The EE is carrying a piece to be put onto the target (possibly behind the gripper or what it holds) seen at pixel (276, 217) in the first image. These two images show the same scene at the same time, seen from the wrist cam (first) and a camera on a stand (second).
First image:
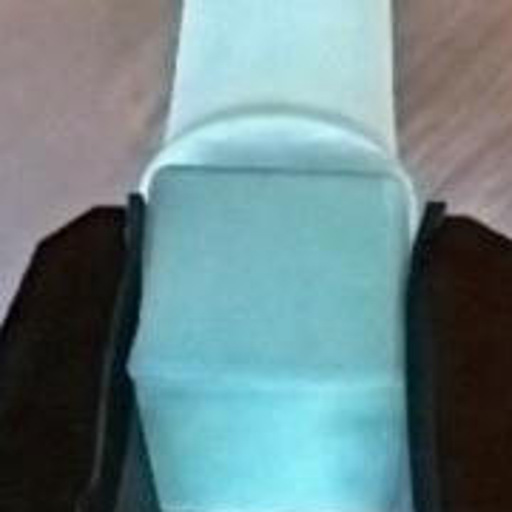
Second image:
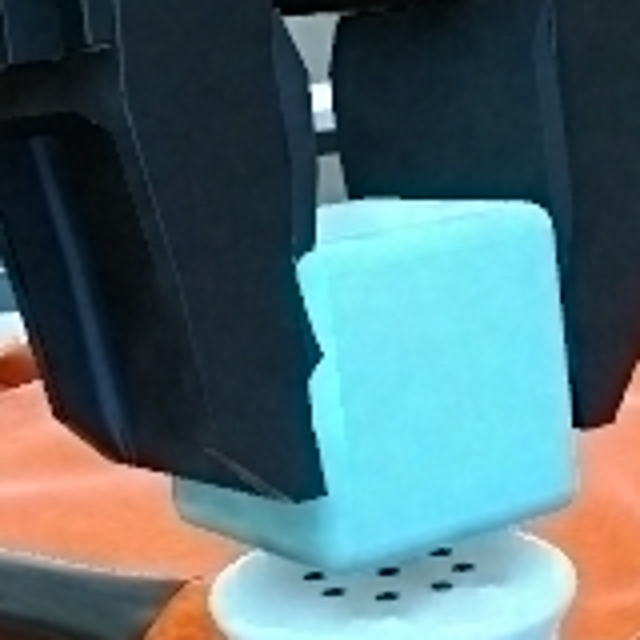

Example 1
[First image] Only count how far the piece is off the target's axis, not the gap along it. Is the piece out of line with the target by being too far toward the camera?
Yes

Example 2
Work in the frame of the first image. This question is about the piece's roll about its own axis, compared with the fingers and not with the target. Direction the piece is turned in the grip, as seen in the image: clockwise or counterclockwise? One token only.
clockwise
